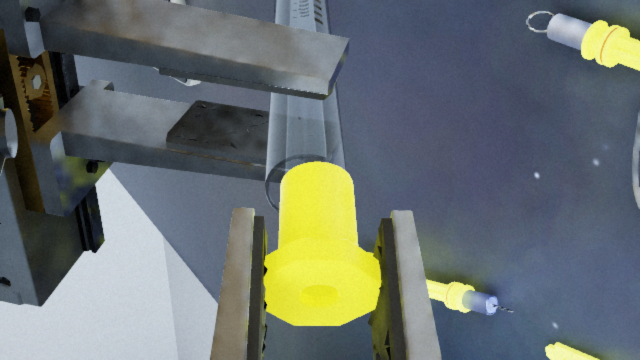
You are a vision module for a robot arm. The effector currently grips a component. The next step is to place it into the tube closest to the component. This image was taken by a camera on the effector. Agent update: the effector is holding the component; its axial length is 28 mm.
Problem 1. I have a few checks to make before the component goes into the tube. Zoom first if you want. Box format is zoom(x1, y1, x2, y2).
zoom(200, 90, 430, 320)
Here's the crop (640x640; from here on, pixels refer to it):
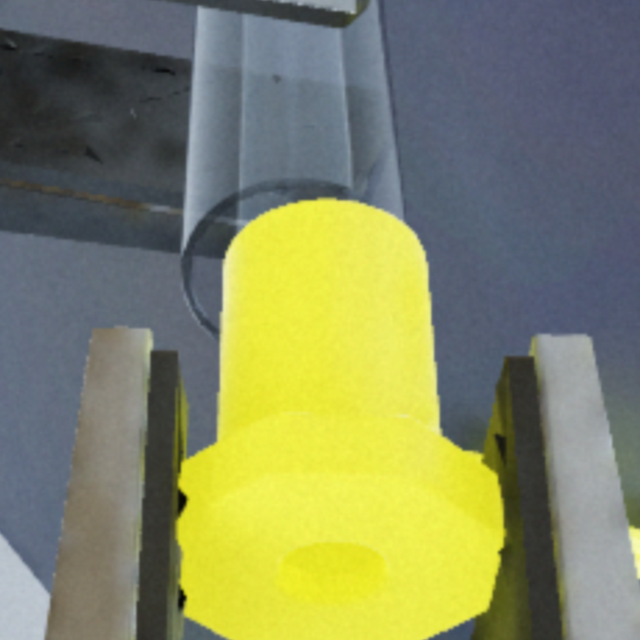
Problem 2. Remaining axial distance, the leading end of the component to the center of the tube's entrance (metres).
0.0027 m
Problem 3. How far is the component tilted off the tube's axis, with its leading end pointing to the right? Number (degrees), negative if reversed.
1
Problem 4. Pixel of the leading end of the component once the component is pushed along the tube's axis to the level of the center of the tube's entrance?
[324, 245]
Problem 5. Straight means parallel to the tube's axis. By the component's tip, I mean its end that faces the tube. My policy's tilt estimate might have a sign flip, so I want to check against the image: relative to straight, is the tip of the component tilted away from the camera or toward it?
The tip is tilted toward the camera.
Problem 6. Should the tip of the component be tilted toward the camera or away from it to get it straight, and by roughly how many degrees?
Away from the camera, 12°
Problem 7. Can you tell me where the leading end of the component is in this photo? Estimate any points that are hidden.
[325, 265]
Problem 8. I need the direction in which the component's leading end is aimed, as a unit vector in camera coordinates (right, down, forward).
[-0.02, -0.75, 0.66]
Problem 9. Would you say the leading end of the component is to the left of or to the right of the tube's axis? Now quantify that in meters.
Right, 0.0023 m
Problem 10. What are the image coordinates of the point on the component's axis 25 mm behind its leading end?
[331, 532]
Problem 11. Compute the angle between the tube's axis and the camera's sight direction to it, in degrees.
37 deg
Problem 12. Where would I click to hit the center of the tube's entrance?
[296, 277]
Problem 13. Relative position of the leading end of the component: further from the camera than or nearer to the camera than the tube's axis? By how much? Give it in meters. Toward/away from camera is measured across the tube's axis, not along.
Nearer, 0.0031 m
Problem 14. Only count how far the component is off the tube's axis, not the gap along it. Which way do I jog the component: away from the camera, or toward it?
away
